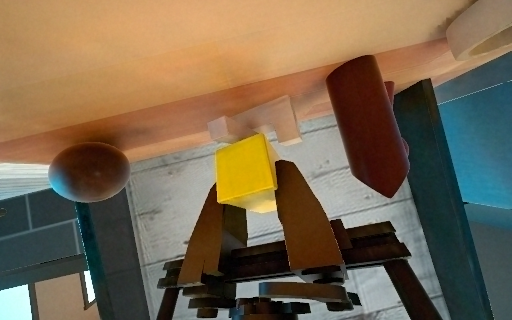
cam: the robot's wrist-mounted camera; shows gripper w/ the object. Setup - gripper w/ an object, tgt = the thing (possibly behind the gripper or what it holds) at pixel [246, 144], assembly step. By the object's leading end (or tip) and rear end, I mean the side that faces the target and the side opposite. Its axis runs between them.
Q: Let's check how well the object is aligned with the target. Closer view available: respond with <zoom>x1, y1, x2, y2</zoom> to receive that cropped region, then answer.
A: <zoom>190, 110, 300, 220</zoom>
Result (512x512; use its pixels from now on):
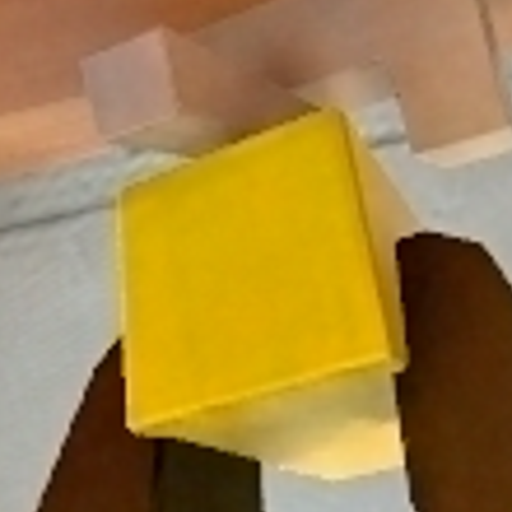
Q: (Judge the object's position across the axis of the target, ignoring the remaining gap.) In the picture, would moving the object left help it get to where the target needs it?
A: Yes
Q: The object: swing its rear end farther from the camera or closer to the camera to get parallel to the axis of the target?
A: Farther
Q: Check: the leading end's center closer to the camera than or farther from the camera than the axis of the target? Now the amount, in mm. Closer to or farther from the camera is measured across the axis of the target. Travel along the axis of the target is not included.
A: Hard to tell from this view: probably between 14.0 mm closer and 2.0 mm farther. I'd look again from closer, or from another side.
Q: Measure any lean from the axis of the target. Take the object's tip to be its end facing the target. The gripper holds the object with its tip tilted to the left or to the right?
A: The tip is tilted to the right.
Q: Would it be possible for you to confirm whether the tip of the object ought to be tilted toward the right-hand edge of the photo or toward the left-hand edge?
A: It ought to be tilted toward the left-hand edge.
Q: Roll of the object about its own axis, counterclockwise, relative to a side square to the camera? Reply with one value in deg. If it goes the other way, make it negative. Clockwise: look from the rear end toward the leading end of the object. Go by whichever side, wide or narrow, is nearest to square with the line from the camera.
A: +17.9
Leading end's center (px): [317, 238]
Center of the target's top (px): [261, 159]
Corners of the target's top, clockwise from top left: [95, 146], [185, 115], [354, 167], [301, 182]
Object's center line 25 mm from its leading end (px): [347, 405]
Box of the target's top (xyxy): [95, 115, 354, 182]
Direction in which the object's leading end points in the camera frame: [-0.15, -0.88, 0.45]
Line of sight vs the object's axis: 63.7°
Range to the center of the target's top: 11.2 cm
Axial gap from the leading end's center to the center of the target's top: 13.5 mm
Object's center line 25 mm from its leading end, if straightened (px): [358, 405]
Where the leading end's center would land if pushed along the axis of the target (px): [295, 151]
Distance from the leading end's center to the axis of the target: 5.4 mm
